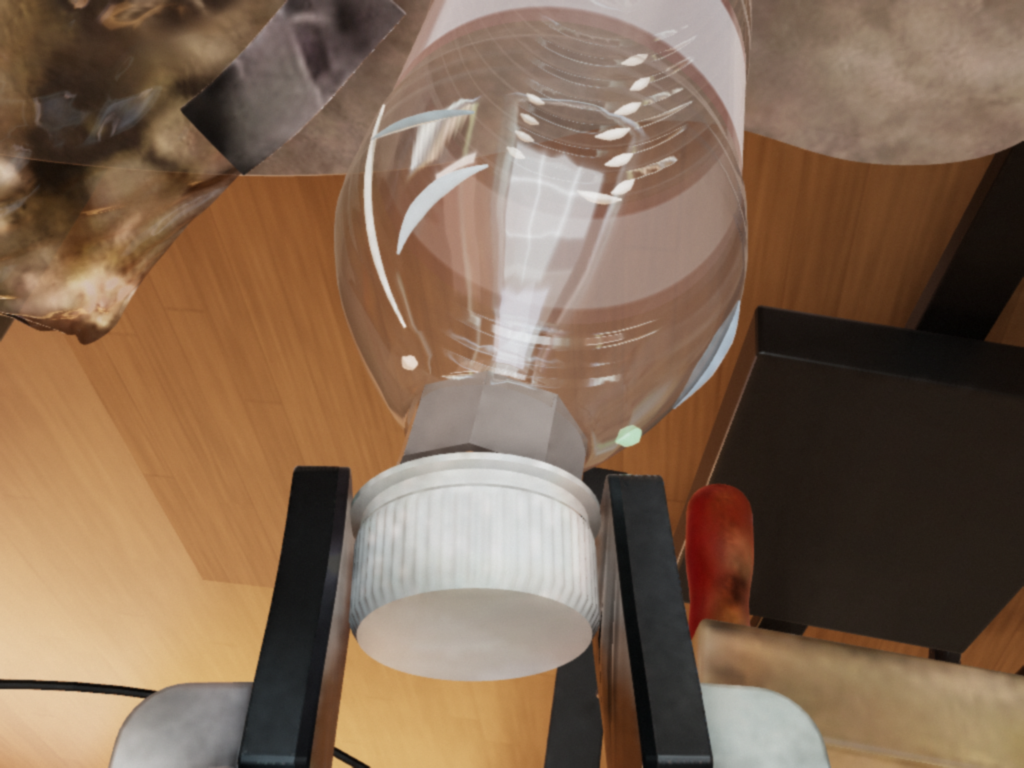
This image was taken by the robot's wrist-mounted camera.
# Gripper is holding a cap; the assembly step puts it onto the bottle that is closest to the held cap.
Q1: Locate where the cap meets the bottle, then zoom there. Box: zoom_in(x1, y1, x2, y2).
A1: zoom_in(270, 350, 650, 730)
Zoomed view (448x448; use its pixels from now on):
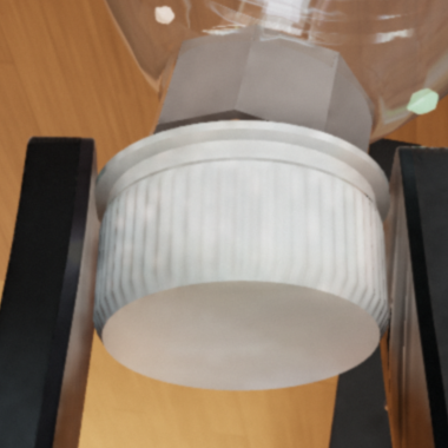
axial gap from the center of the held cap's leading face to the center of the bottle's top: 4 mm
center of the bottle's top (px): (247, 181)
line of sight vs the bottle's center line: 56.1°

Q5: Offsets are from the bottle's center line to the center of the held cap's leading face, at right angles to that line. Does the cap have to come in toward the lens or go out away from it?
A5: out
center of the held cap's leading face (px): (242, 197)
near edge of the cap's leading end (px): (262, 118)
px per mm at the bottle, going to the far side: 5.2
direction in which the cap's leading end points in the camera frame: [-0.02, -0.80, 0.59]

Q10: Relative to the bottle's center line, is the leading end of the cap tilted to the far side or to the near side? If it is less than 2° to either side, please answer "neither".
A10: near side

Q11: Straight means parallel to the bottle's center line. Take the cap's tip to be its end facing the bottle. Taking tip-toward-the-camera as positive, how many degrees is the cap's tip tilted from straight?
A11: 3.4 degrees

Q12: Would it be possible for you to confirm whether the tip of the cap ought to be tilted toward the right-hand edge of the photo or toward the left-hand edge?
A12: It ought to be tilted toward the right-hand edge.

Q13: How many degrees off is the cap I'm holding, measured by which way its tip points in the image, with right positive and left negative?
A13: -11.4°
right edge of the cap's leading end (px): (386, 205)
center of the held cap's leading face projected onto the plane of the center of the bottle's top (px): (249, 166)
